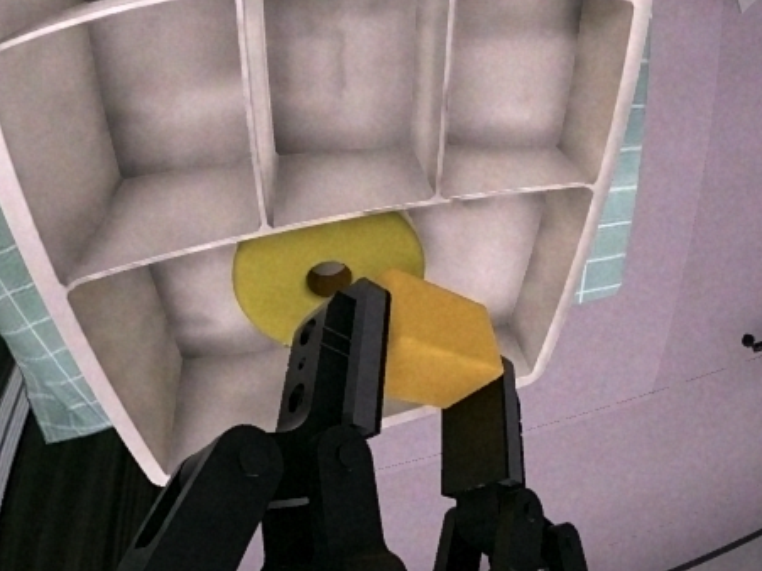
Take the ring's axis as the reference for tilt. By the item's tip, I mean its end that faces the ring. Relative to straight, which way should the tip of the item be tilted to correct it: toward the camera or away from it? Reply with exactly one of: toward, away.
away

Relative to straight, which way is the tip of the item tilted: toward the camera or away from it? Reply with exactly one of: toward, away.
toward

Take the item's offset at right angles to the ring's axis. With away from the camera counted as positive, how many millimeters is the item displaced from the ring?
-11.9 mm

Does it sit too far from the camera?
No.

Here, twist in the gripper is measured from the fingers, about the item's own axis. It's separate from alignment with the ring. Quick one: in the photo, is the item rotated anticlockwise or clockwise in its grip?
It's rotated anticlockwise in its grip.

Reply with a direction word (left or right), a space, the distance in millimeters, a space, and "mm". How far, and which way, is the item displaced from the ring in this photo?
right 22.9 mm

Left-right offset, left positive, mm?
-22.9 mm
